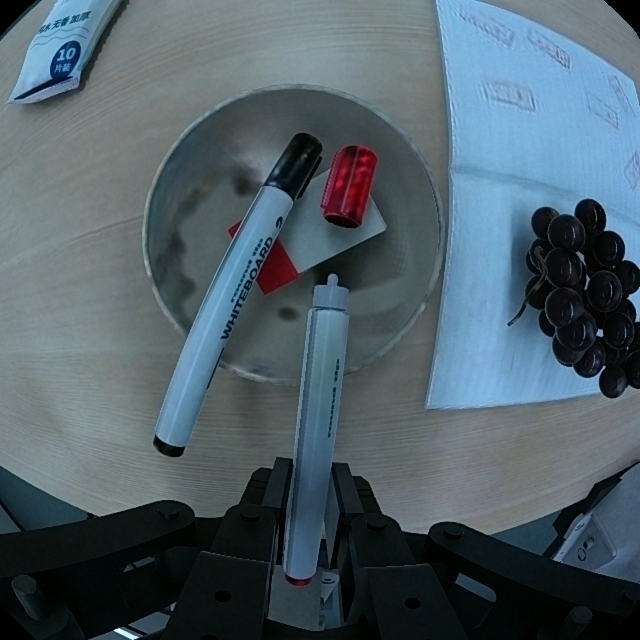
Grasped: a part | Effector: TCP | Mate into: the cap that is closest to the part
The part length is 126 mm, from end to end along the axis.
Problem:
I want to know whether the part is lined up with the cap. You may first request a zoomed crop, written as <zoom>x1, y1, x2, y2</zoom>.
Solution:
<zoom>210, 130, 500, 420</zoom>
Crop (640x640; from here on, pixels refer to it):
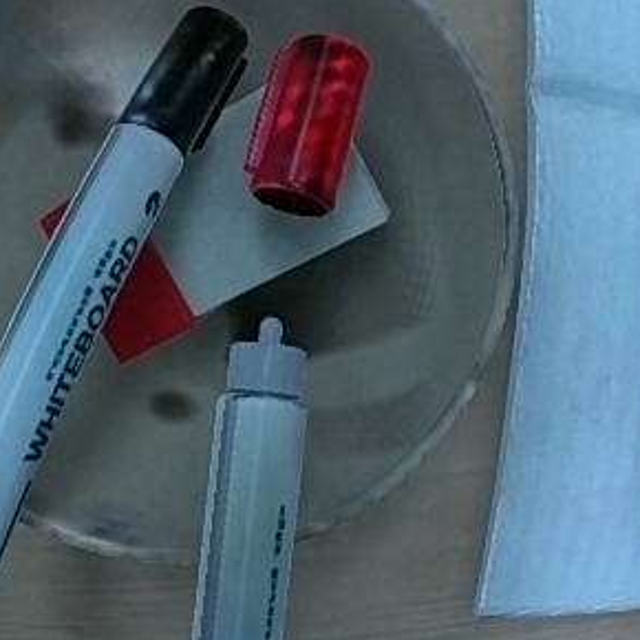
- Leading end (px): (272, 317)
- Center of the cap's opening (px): (290, 203)
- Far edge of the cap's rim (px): (288, 213)
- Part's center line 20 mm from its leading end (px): (258, 448)
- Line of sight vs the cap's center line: 73°
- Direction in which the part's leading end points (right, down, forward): [0.11, -0.99, 0.05]
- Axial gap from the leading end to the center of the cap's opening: 2.05 cm
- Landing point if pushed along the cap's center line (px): (304, 193)
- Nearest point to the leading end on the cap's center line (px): (260, 319)
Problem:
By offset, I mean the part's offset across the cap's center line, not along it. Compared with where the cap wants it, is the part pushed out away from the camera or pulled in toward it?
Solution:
Pulled in
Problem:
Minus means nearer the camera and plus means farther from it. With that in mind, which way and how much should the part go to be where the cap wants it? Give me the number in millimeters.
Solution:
+7.1 mm
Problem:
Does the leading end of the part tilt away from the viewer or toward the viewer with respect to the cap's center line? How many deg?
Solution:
Away, 6°
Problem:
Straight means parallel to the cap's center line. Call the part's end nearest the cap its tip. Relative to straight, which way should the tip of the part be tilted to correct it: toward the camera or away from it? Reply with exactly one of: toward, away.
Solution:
toward
